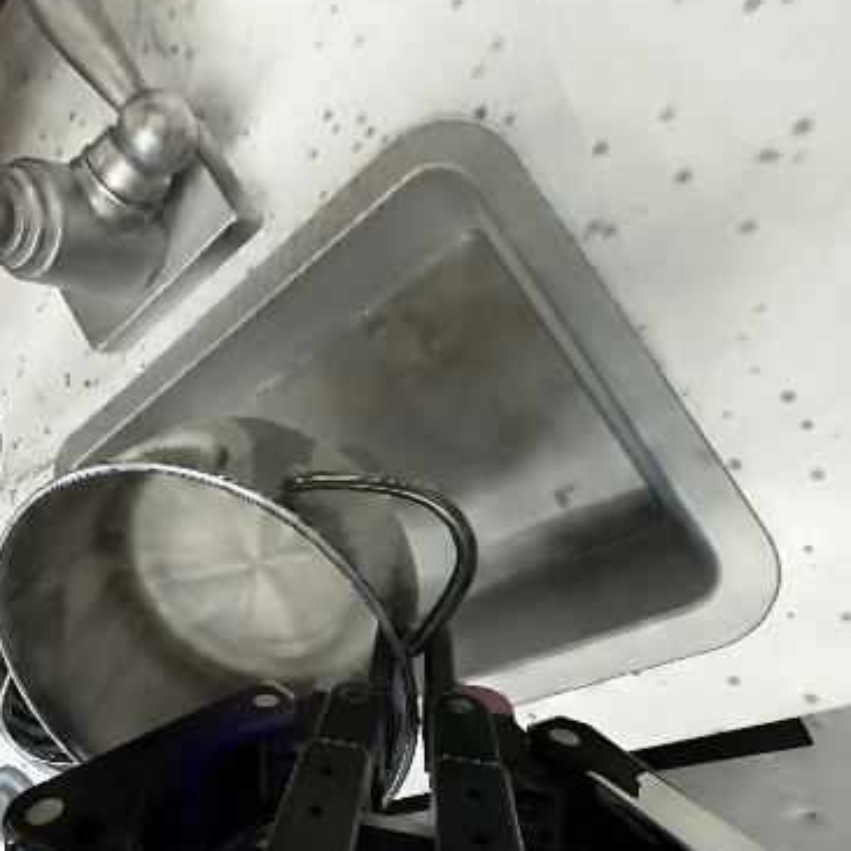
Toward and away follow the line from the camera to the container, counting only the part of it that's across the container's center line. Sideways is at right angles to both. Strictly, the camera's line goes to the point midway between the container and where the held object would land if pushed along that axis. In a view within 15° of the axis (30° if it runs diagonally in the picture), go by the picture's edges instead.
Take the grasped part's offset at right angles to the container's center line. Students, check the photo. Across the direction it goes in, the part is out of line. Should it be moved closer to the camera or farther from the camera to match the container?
Closer

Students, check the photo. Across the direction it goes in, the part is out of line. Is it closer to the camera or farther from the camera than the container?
Farther

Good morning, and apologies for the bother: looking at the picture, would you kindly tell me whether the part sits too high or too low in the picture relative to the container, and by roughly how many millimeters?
Too low, by 4 mm

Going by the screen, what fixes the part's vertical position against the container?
Bring it higher

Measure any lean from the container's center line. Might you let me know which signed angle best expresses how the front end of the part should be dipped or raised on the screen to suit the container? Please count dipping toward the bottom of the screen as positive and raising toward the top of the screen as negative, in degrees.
+13.3°

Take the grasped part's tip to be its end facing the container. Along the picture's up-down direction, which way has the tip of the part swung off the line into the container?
Upward
